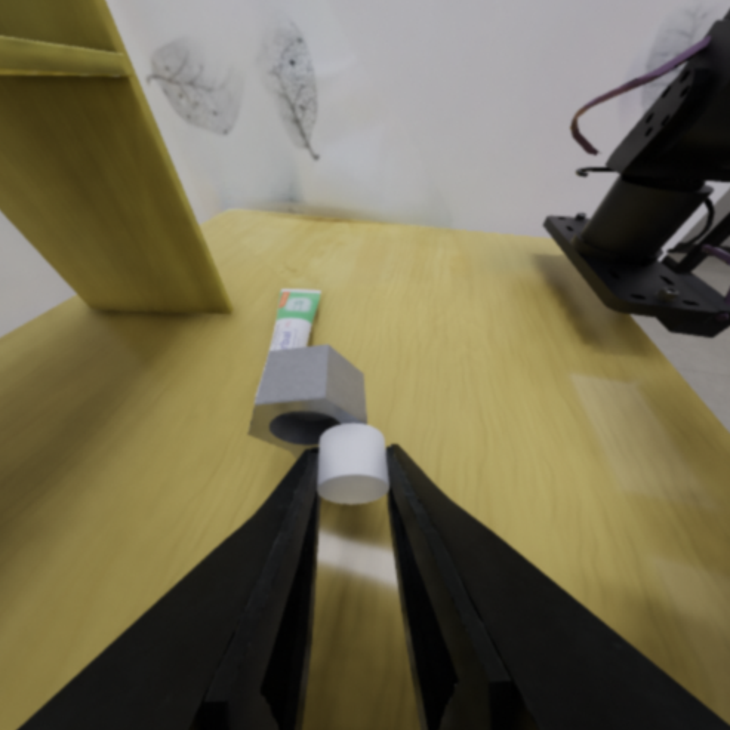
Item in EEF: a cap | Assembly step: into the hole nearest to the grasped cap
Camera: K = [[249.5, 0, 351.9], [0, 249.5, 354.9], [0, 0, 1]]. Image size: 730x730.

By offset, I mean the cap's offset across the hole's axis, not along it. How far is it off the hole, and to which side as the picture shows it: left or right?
17 mm to the right

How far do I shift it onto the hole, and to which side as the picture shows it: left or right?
17 mm to the left

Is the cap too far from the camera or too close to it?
Too far from the camera, by 7 mm.

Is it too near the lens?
No

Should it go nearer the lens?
Yes

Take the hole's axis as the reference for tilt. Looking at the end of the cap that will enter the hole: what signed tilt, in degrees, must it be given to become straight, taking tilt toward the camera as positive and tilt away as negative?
7°

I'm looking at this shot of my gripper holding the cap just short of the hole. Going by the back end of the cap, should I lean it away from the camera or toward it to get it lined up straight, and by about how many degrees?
Away from the camera, 7°

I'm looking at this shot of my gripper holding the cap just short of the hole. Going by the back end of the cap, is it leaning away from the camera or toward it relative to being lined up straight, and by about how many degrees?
Toward the camera, 7°
